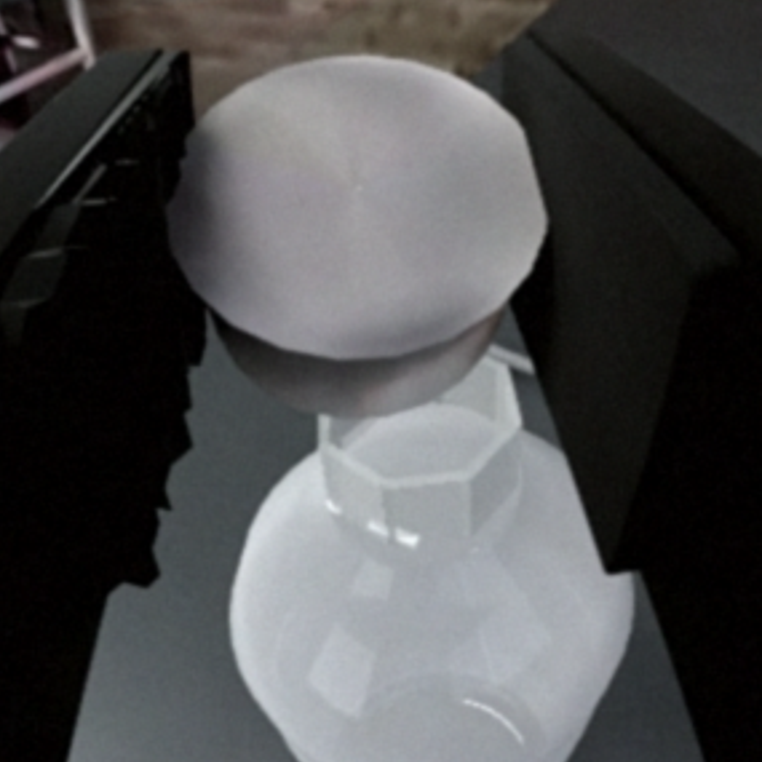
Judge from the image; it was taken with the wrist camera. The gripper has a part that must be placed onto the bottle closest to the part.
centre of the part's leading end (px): [357, 281]
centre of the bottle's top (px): [417, 406]
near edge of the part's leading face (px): [365, 419]
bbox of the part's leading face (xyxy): [210, 169, 504, 419]
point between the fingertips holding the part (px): [351, 165]
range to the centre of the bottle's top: 9.4 cm
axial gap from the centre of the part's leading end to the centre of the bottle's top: 21.2 mm
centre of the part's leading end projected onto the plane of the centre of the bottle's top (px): [375, 412]
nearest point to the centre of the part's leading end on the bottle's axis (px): [405, 273]
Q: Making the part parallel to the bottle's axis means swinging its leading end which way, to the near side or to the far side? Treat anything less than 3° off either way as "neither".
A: near side
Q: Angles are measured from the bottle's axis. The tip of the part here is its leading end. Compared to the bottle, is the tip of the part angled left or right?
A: Left.
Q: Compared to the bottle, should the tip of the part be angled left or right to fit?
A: Right.
